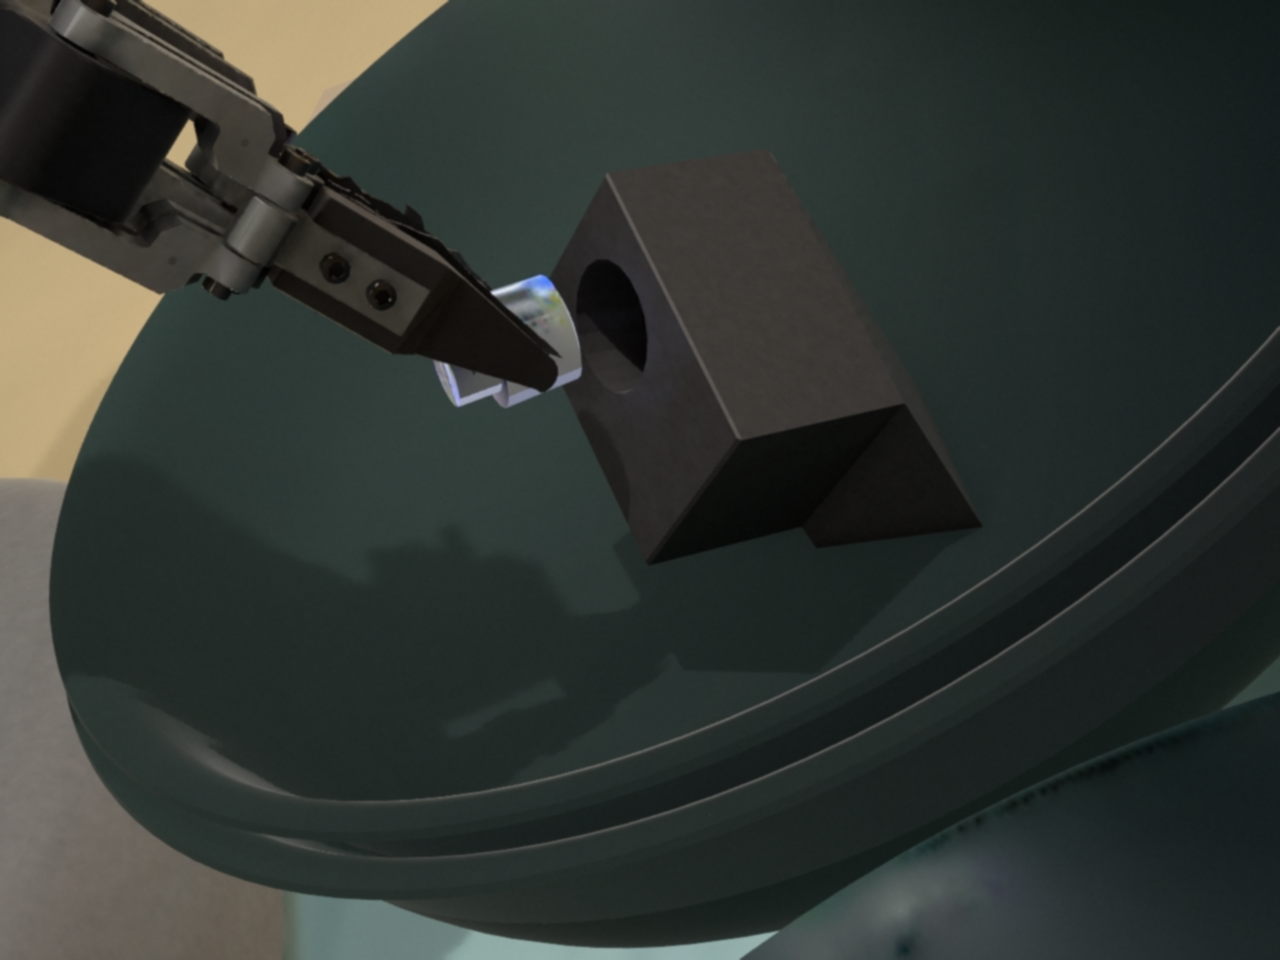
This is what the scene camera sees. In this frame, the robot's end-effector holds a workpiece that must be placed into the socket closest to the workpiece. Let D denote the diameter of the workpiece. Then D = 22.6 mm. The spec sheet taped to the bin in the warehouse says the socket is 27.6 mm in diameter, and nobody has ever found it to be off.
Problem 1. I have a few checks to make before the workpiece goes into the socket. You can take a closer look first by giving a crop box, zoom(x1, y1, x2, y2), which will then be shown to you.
zoom(340, 110, 690, 460)
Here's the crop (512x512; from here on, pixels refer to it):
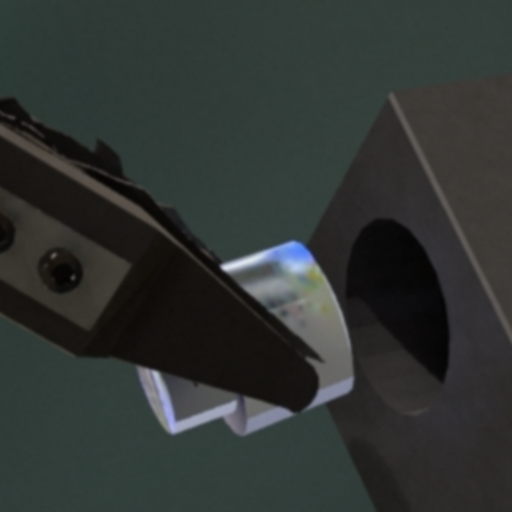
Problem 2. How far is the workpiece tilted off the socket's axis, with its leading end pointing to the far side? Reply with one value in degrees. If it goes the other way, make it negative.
-14
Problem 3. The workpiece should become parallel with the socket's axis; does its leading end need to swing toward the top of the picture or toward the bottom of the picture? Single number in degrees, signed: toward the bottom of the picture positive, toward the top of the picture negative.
9
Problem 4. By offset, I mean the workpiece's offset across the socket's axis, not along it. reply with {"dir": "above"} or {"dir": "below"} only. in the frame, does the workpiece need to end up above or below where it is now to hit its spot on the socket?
{"dir": "below"}
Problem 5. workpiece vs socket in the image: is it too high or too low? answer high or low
high
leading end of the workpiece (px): [327, 314]
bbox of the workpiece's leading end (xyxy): [294, 239, 359, 389]
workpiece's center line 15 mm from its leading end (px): [226, 351]
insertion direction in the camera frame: [0.85, -0.20, 0.49]
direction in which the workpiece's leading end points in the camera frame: [0.90, -0.35, 0.25]
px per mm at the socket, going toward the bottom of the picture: 7.2
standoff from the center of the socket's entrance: 11.0 mm
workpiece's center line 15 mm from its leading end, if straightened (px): [231, 332]
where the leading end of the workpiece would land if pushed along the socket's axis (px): [395, 302]
